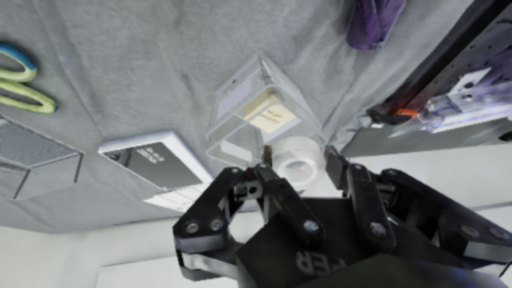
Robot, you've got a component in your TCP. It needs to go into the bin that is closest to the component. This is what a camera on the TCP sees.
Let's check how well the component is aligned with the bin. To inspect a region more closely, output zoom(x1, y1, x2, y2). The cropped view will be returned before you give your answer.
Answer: zoom(160, 0, 410, 250)
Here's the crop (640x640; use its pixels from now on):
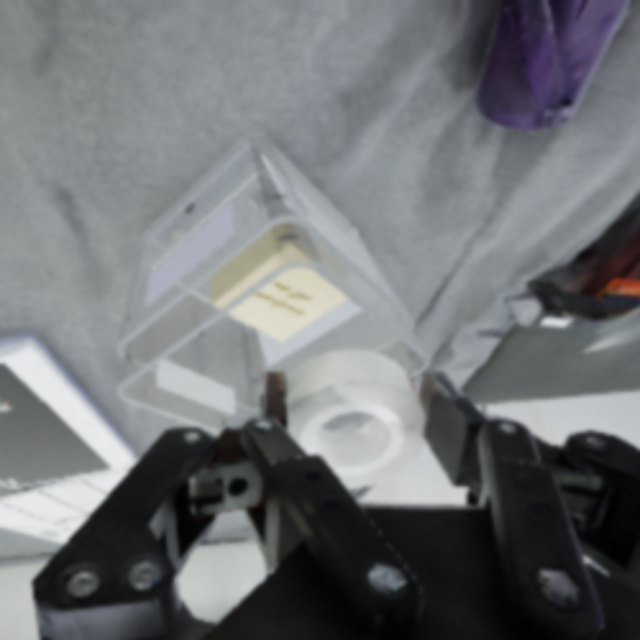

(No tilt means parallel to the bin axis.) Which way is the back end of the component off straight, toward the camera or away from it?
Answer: Toward the camera, by 21.2°.

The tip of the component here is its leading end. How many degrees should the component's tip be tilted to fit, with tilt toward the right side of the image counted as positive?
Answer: -3.3°

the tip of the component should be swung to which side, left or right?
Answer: left

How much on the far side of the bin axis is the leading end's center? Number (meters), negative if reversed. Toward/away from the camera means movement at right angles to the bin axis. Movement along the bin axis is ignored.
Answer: -0.001

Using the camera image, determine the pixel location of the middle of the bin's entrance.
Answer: (278, 379)

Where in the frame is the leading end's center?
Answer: (343, 405)

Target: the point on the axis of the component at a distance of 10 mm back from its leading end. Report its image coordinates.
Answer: (348, 423)

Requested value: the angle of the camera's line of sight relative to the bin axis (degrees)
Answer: 59.0

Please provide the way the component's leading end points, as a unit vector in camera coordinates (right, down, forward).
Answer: [0.01, -0.60, 0.80]

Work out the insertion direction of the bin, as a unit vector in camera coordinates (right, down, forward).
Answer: [-0.13, -0.83, 0.54]

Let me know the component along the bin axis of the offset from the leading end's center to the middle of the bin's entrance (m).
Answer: 0.019

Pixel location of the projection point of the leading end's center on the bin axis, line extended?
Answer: (287, 419)
